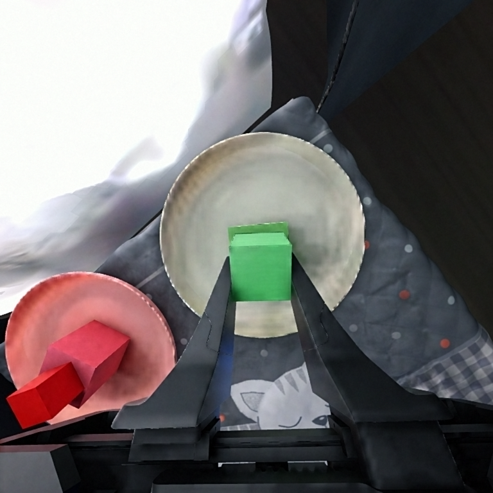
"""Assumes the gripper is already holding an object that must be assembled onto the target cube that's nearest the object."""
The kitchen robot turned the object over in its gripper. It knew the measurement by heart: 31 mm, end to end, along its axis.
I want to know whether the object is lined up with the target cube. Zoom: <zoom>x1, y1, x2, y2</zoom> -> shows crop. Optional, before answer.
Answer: <zoom>200, 190, 350, 340</zoom>
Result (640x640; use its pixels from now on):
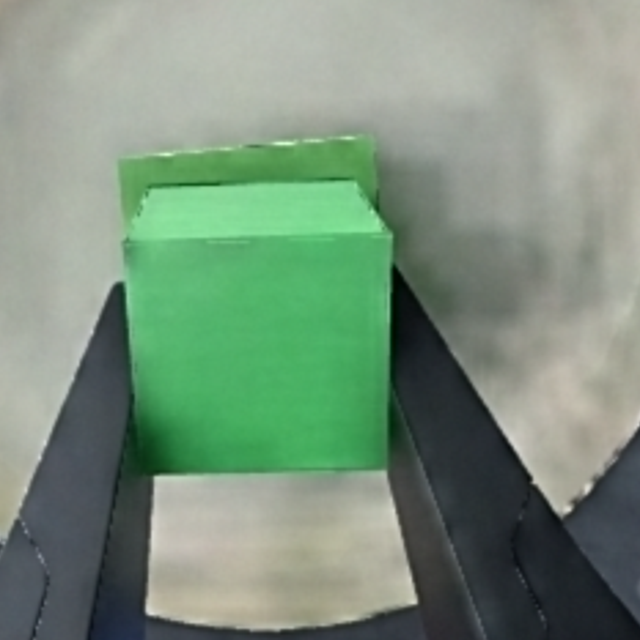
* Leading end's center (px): [252, 277]
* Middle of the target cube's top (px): [254, 274]
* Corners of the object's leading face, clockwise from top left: [147, 183], [354, 176], [353, 365], [159, 371]
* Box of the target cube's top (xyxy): [116, 134, 392, 405]
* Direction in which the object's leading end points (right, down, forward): [0.03, -0.27, 0.96]

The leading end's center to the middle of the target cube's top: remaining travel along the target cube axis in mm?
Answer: Can't tell exactly from nearly end-on: about 24 to 41 mm. A look from the side would settle it.
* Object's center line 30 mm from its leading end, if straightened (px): [253, 316]
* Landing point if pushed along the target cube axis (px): [252, 252]

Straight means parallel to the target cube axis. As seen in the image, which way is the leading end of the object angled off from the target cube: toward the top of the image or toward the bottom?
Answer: top

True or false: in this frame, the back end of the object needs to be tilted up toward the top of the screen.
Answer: True

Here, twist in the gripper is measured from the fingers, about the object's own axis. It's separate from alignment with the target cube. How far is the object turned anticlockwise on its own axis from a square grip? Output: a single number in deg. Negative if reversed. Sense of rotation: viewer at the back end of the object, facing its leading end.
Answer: -3

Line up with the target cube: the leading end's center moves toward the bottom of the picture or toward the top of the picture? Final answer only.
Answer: Down

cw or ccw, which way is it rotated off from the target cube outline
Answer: cw

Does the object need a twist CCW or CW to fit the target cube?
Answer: It needs a 3° twist CCW.

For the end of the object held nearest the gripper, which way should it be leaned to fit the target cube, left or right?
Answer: left

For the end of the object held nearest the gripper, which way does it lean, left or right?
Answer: right
